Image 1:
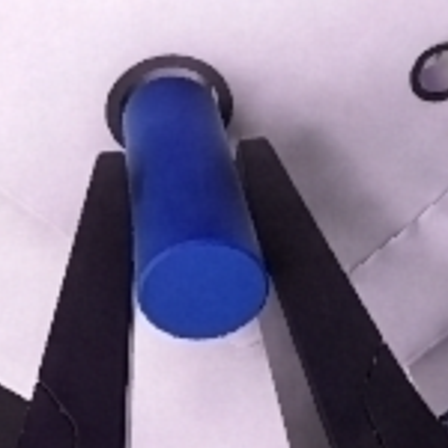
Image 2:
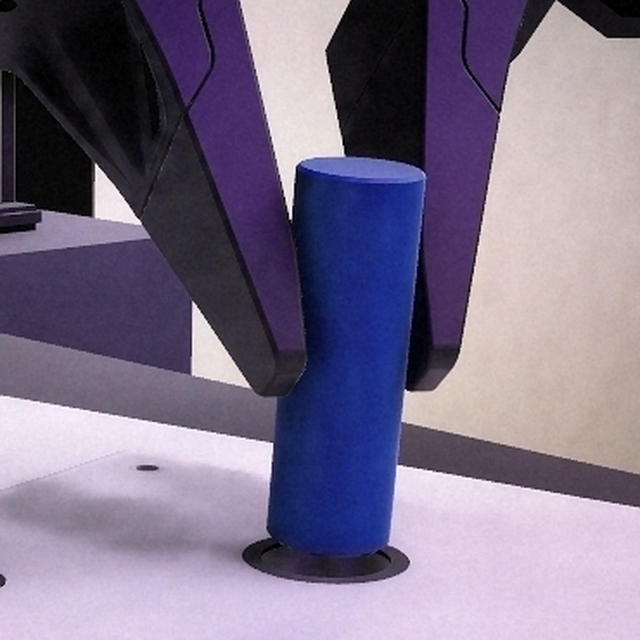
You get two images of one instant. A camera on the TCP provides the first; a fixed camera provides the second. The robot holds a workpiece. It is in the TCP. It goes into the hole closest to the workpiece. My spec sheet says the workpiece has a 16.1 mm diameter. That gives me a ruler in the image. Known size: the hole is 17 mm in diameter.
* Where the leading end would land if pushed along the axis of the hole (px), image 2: (326, 558)
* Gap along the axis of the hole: 3 mm
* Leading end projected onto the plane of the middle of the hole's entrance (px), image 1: (169, 108)
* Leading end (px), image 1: (171, 117)
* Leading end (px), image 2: (327, 536)
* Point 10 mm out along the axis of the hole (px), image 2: (328, 484)
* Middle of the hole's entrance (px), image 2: (325, 557)
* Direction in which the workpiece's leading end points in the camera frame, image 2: [-0.05, 0.96, 0.27]
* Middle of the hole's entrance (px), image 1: (169, 110)

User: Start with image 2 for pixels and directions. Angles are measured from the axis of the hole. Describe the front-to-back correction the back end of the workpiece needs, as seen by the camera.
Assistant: Leaning away from the camera

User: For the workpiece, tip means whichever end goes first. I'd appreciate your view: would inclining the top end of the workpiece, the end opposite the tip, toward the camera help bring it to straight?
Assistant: No

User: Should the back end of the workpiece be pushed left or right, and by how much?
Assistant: Left, 3°

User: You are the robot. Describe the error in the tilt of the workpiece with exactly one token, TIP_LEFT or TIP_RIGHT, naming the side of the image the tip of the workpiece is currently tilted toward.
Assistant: TIP_LEFT

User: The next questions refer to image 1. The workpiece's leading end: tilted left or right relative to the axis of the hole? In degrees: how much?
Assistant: Right, 1 deg

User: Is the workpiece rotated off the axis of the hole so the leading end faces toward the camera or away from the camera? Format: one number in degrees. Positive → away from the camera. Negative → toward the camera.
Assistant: 5

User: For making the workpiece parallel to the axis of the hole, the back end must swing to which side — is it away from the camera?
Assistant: Yes
